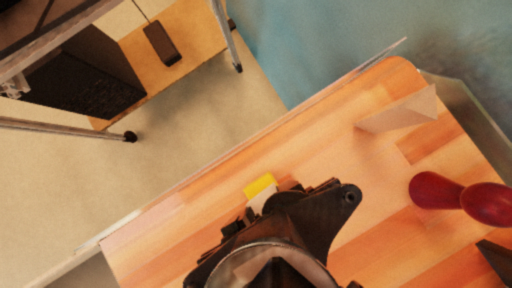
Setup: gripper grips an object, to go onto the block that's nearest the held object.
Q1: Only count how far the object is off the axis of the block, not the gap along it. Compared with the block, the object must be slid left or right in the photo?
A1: Left

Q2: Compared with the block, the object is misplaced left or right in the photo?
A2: Right

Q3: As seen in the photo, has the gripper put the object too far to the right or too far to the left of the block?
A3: It has put it too far to the right.

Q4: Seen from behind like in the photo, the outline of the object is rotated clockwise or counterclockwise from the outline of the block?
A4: counterclockwise

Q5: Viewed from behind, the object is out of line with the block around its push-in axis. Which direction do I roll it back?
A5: Clockwise

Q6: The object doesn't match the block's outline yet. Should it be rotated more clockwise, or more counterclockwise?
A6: It should be rotated more clockwise.

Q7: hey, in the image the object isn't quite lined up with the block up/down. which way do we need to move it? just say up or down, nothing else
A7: up
